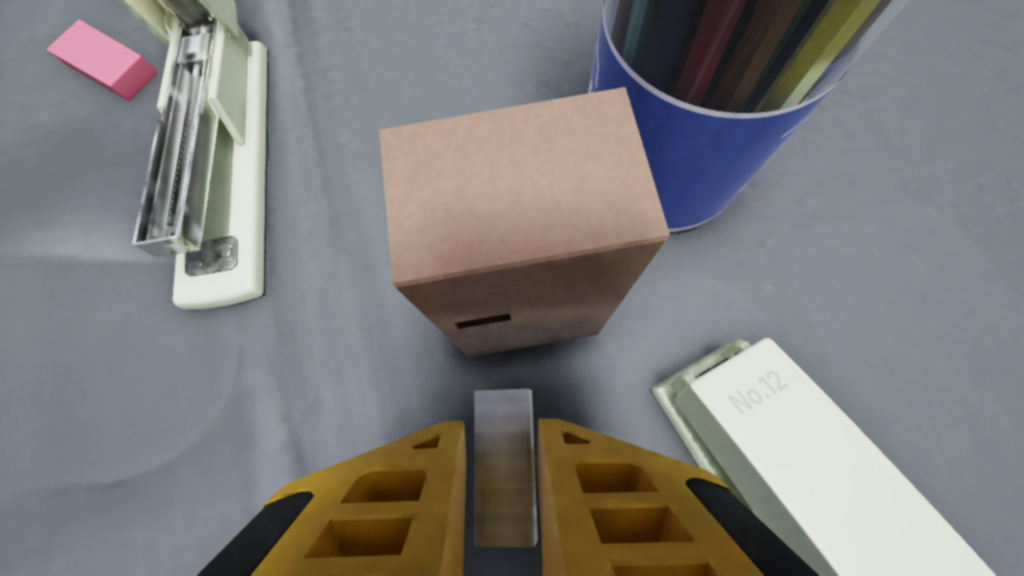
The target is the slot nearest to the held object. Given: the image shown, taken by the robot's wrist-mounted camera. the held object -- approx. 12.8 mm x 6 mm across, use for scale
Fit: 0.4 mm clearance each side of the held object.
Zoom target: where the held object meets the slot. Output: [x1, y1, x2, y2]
[310, 166, 720, 576]
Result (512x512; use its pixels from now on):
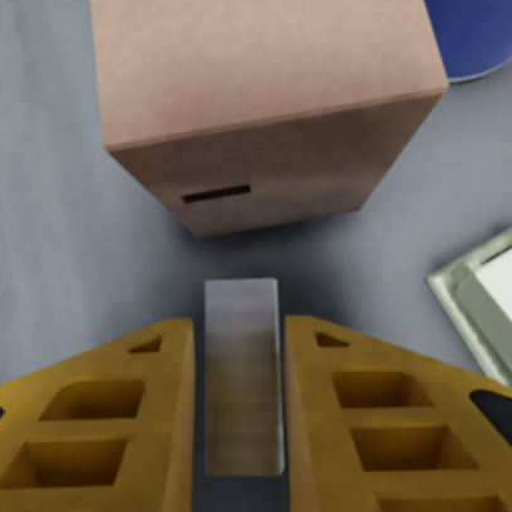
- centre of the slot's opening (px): (216, 194)
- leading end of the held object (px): (241, 280)
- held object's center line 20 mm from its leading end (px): (243, 396)
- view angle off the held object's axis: 86°
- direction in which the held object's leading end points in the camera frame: [-0.03, -0.95, 0.30]
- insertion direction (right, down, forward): [-0.16, -0.94, 0.30]
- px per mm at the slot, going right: 5.1
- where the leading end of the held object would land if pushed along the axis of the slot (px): (227, 192)
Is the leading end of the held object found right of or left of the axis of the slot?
right
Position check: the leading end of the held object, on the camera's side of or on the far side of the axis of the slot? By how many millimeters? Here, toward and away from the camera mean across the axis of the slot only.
0 mm
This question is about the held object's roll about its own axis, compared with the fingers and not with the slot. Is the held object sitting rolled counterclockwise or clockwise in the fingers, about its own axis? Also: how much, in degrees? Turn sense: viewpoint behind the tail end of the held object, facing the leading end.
counterclockwise, 11°
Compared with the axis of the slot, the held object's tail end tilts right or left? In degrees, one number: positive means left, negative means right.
8
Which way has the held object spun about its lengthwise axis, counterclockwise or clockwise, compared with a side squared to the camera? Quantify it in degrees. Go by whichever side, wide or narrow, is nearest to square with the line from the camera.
counterclockwise, 10°
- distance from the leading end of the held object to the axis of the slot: 2 mm
